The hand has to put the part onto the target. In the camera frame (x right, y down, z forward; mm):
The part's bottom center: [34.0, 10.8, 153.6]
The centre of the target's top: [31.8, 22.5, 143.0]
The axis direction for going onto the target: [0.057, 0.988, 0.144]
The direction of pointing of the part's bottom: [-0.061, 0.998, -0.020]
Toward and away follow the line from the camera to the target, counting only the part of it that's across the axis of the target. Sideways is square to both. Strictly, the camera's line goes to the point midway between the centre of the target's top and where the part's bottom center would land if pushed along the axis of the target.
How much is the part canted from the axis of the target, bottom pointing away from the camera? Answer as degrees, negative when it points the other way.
-11
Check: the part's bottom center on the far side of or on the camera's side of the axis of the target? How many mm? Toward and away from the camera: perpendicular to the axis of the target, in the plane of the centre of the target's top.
12 mm to the far side
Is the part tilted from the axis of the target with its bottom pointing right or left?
left
